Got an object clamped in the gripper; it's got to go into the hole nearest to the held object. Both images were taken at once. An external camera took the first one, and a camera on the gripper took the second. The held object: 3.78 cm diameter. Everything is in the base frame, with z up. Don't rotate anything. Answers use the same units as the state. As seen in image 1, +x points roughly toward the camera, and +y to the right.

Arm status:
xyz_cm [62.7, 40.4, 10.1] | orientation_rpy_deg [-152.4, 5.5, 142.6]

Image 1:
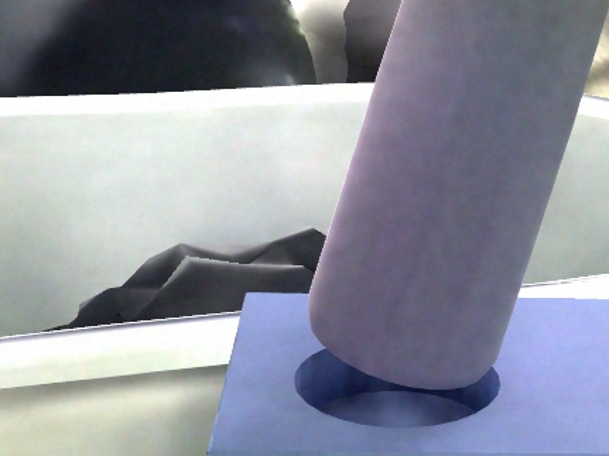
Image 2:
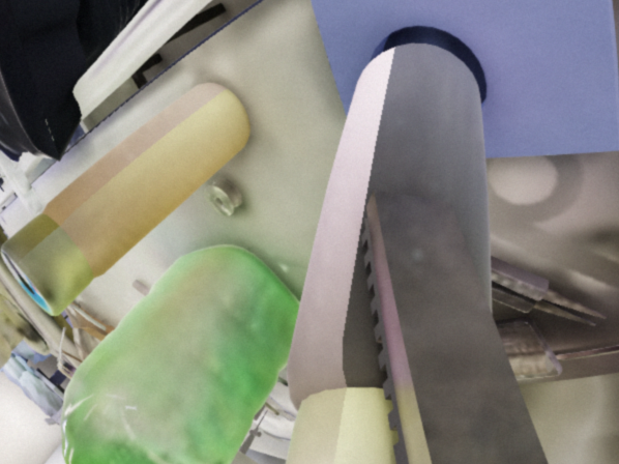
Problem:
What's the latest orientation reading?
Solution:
[-152.4, 5.5, 142.6]
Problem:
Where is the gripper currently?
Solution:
[62.7, 40.4, 10.1]
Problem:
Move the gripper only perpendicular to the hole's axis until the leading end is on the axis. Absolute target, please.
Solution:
[62.7, 40.4, 10.1]
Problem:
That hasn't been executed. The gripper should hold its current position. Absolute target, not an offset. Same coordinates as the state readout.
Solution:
[62.7, 40.4, 10.1]
